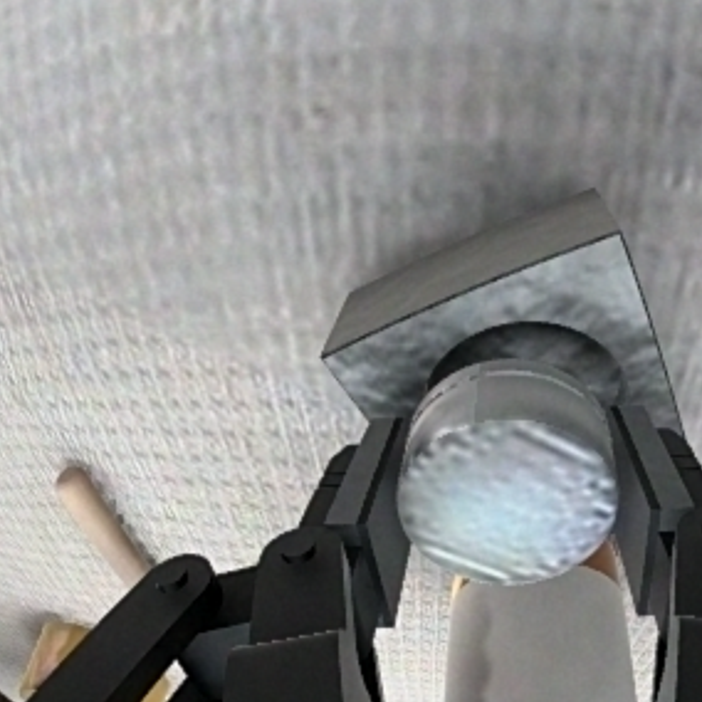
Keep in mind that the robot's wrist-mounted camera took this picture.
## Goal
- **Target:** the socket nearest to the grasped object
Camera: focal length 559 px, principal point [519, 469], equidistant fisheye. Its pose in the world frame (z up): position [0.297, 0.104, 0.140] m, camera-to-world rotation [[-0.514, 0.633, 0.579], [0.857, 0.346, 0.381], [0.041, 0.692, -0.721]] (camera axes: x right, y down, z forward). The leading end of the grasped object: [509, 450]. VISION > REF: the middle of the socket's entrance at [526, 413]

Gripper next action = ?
Tilt the grasped object's tail end 7° away from the camera, pivoting on its leading end. Shift the grasped object 4.2 mm right. Then slide it straight in.

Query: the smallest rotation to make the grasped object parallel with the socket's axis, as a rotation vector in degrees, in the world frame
[-4, 5, 0]

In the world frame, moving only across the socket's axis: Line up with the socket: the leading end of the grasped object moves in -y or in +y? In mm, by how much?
3.7 mm +y

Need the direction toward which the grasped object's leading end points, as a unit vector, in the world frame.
[0.09, 0.07, -0.99]
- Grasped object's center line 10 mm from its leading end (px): [510, 481]
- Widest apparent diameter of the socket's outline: 208 px
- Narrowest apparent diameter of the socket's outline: 164 px
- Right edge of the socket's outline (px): [630, 407]
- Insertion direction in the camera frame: [-0.04, -0.69, 0.72]
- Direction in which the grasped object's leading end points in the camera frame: [-0.03, -0.61, 0.79]
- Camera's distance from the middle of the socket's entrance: 12.2 cm
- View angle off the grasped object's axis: 35°
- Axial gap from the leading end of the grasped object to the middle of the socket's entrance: 12.2 mm
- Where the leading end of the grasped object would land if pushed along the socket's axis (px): [507, 412]
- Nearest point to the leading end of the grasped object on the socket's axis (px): [530, 450]
